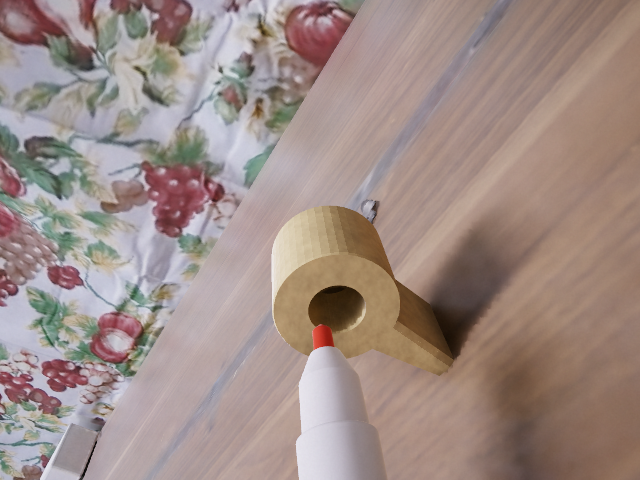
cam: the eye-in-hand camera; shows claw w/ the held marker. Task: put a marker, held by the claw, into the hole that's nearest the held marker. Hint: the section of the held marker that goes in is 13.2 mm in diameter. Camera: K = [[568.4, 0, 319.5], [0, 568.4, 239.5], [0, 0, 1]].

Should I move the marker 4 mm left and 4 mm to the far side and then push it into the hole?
No. That move goes the wrong way. Tilt the marker's rear end 20 degrees to the near side, pivoting on its leading end. Shift the marker 4 mm right and 4 mm to the far side. Then slide it straight in.
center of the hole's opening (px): [337, 310]
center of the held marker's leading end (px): [320, 323]
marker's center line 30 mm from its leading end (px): [339, 452]
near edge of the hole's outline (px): [333, 285]
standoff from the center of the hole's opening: 10 mm
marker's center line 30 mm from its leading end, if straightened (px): [333, 421]
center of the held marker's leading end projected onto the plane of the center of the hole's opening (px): [317, 300]
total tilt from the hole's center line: 20 degrees
